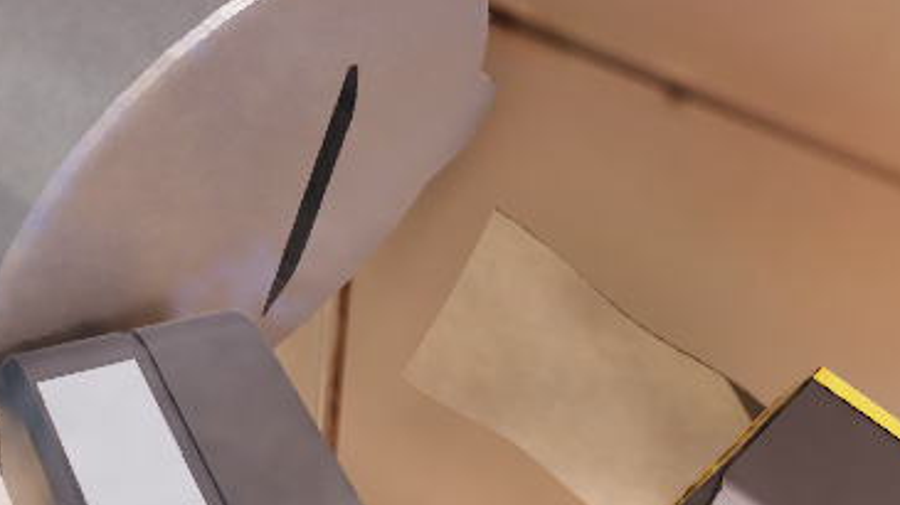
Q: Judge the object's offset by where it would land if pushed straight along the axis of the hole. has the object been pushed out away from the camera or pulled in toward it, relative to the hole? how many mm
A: pushed out away from the camera, 32.4 mm
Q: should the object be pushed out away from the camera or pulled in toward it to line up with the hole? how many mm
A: pulled in toward the camera, 32.4 mm
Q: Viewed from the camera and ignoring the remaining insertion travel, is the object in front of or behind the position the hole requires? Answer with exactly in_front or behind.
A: behind
